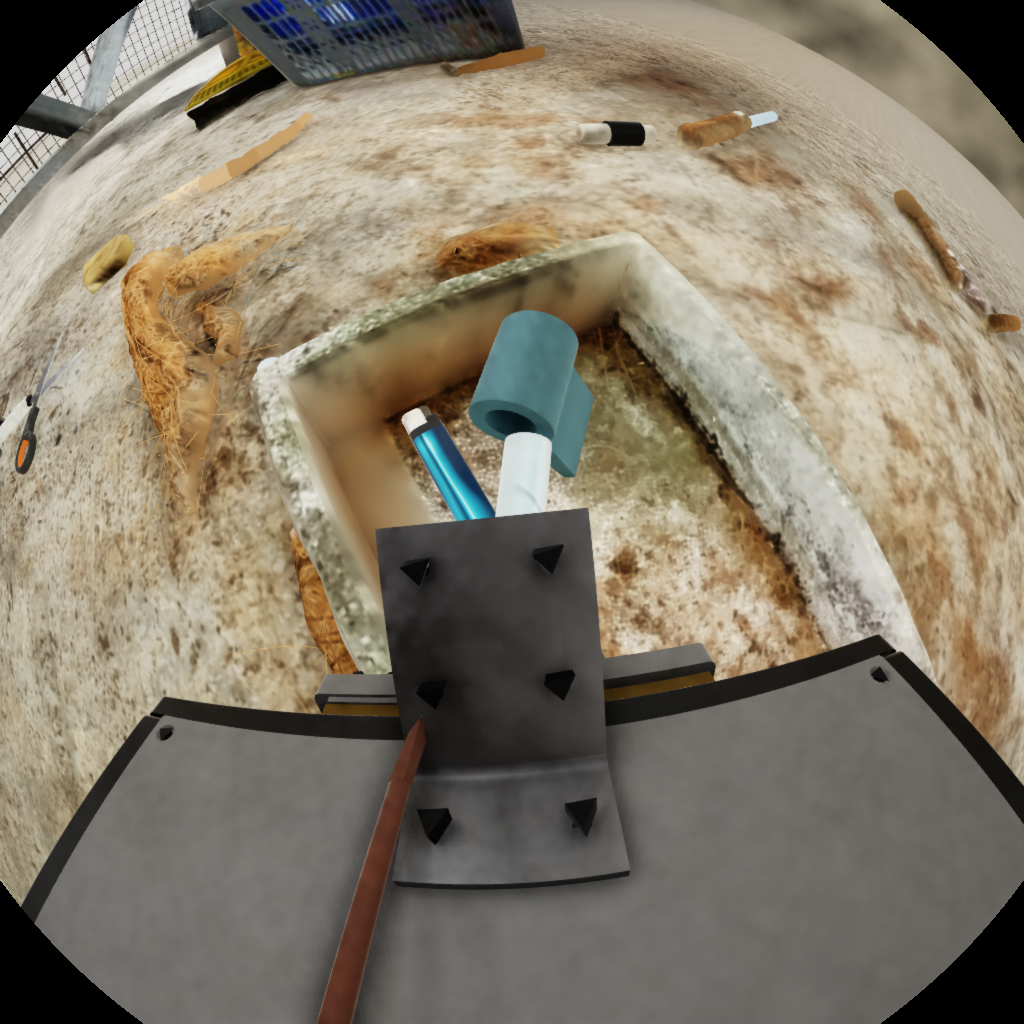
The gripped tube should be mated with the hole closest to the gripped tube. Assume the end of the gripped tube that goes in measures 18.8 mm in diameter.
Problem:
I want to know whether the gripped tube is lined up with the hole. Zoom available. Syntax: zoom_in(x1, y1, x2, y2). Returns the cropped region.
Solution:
zoom_in(450, 390, 600, 540)
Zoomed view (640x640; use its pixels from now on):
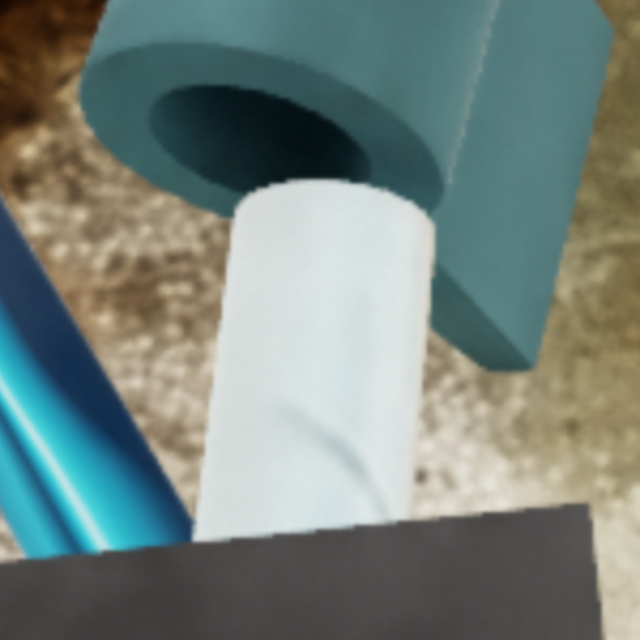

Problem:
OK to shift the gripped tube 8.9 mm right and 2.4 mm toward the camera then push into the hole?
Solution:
Not yet. That move goes the wrong way. Tilt the gripped tube's back end 10° left, pivoting on its leading end. Shift the gripped tube 8.9 mm left and 2.4 mm toward the camera. Then slide it straight in.
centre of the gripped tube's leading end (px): (334, 223)
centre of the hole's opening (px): (259, 147)
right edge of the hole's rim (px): (371, 182)
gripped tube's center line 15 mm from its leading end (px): (319, 371)
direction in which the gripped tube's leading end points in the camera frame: [0.11, -0.96, 0.26]
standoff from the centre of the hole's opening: 4.0 mm
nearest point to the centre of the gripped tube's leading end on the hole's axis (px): (247, 184)
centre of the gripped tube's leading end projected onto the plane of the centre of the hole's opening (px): (345, 186)
